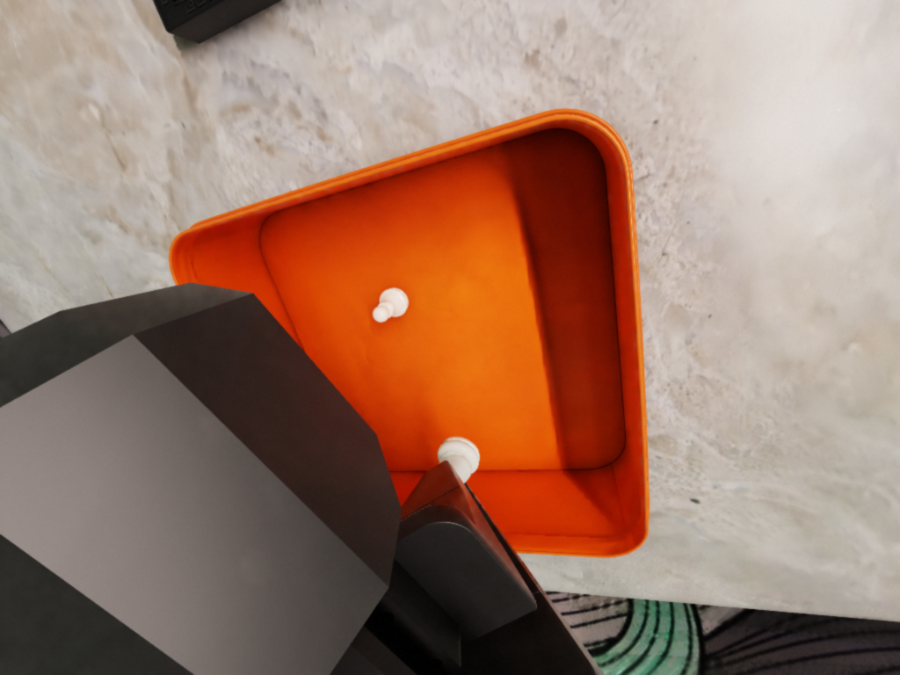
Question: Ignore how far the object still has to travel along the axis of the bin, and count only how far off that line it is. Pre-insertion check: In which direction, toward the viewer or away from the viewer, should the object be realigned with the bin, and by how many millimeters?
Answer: Toward the viewer, 10.7 mm
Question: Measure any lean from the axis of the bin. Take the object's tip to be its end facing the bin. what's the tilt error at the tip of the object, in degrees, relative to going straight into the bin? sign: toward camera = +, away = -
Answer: +5°
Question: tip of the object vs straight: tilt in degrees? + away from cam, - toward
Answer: -5°
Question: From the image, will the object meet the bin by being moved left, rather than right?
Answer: Yes
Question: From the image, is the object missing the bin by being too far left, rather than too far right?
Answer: No
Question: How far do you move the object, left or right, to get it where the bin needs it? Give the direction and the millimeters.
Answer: 27.9 mm left
